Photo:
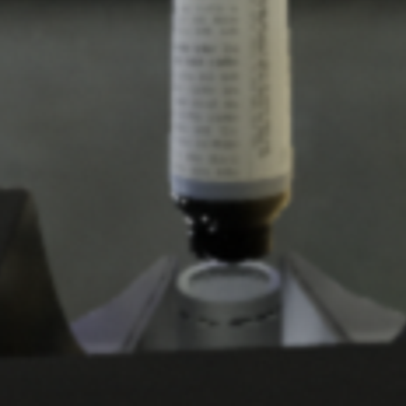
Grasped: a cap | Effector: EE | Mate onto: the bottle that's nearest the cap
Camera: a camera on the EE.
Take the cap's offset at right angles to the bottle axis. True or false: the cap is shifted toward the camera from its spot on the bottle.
False
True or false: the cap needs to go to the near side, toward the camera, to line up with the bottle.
True
